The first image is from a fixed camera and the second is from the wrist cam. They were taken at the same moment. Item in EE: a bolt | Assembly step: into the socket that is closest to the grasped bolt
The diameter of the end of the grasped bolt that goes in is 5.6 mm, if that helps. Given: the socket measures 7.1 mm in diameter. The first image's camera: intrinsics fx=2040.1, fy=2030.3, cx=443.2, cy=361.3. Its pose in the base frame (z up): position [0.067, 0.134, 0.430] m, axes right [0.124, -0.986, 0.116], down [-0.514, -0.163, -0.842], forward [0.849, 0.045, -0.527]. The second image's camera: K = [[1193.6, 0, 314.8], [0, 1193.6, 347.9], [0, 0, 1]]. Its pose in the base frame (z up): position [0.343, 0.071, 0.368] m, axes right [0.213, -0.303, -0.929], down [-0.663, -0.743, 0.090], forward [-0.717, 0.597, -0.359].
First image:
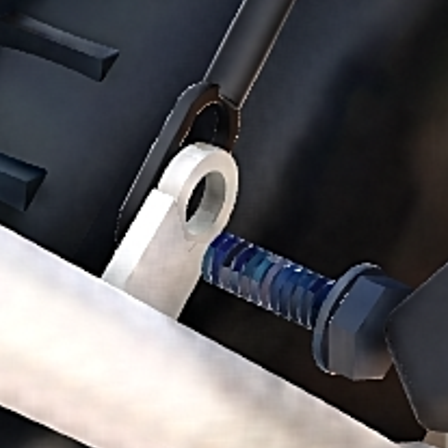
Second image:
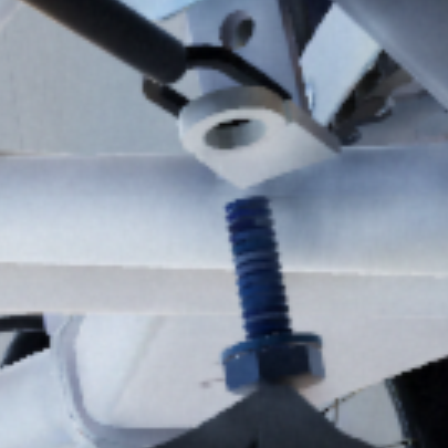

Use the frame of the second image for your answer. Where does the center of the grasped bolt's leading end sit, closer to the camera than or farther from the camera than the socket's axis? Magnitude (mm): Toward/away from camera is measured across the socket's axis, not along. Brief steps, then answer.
The second image: leading end at (247, 205), socket at (235, 134)
The first image: leading end at (218, 257), socket at (206, 203)
Let g be the gap along the axis, d the offset away from the second image's camera, and s the offset to the right in the second image
s ≈ -0.1 mm
In the second image it looks 8.3 mm out along the axis: 0.89 g + 0.45 d = 8.3
In the first image it looks 4.9 mm across the axis (down is positive): 0.79 d + 0.62 s = 4.9
Solving: g = 6.2 mm, d = 6.3 mm
So: 6.3 mm farther
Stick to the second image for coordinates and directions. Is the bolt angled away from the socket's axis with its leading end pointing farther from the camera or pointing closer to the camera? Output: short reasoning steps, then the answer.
If it were straight, the bolt would be seen about 67° from end-on
It's seen about 71° from end-on
Its rear end leans 71 - 67 = 4° farther from the camera, so its leading end points closer to the camera
So: closer
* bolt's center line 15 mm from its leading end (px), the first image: (331, 309)
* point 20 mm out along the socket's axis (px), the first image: (362, 261)
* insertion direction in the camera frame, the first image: [-0.86, -0.34, 0.38]
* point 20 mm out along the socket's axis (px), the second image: (264, 299)
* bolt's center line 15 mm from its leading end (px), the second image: (267, 329)
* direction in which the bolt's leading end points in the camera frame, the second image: [-0.17, -0.96, 0.20]
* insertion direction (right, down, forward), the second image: [-0.18, -0.94, 0.28]
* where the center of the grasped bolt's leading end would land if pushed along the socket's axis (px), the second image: (238, 158)
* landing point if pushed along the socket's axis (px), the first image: (172, 239)
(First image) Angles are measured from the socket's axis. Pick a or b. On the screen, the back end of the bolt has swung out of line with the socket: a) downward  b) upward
a
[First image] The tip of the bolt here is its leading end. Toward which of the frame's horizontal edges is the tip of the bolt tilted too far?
Toward the top edge
